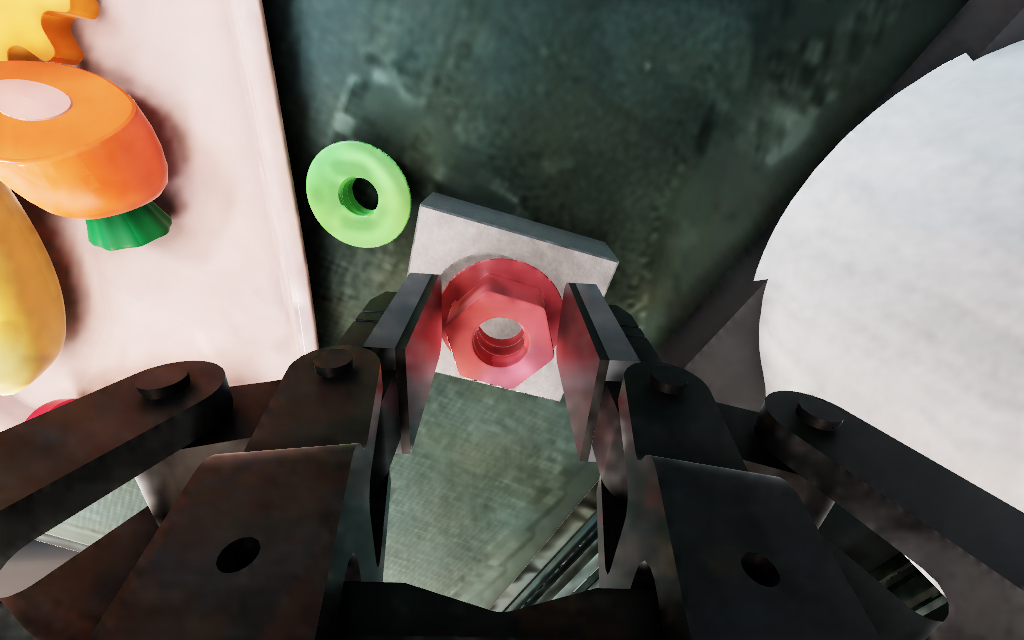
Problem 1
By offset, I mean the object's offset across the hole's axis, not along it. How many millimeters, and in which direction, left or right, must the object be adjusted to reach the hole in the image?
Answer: 3.9 mm, left
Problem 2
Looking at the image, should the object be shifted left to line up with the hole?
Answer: Yes
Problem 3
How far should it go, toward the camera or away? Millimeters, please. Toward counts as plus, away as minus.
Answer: -10.8 mm
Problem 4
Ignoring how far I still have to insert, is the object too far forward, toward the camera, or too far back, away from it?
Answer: It's too far forward.
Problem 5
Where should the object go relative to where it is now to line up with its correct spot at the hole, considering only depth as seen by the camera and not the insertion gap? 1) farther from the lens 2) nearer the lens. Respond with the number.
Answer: 1
